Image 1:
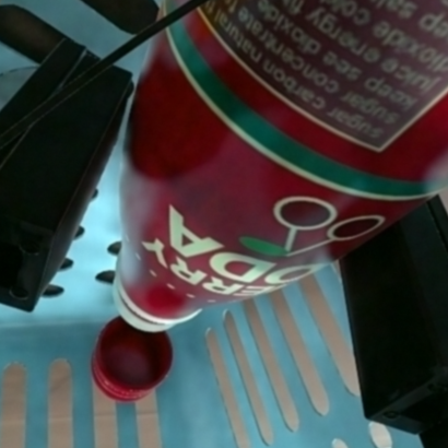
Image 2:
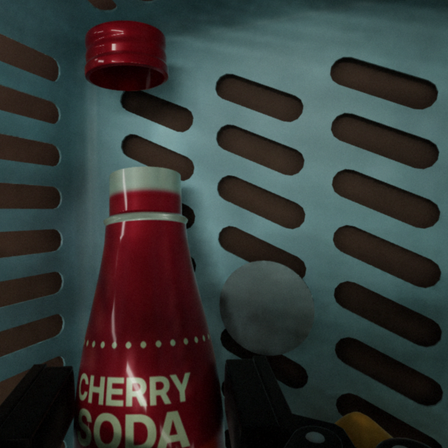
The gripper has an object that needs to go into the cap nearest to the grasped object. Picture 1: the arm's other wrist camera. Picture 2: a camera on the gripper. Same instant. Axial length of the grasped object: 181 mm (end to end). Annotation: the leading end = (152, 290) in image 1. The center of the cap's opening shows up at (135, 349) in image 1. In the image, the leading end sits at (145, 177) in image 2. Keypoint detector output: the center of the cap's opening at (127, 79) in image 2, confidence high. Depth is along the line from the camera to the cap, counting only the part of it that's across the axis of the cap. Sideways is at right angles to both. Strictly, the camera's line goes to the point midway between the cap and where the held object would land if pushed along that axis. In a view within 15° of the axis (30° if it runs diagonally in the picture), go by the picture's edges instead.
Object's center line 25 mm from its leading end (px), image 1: (171, 264)
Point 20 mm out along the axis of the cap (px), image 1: (148, 328)
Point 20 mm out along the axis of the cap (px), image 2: (129, 129)
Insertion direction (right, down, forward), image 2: [-0.04, -1.00, 0.01]
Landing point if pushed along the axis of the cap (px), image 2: (141, 82)
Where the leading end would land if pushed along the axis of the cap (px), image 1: (127, 335)
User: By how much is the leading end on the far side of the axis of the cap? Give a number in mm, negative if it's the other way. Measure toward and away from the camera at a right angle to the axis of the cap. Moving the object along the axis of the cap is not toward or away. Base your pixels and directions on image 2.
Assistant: +4.1
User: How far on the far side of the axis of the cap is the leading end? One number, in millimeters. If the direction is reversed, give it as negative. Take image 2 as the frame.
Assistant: +4.1
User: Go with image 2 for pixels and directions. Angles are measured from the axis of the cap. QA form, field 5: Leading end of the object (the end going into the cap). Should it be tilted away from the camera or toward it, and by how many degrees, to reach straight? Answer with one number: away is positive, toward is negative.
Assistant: -10°
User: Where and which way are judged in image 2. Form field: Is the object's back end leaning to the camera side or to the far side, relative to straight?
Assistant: The back end leans 10° to the camera side.
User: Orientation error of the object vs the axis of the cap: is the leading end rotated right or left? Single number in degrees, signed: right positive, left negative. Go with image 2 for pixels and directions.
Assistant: +1
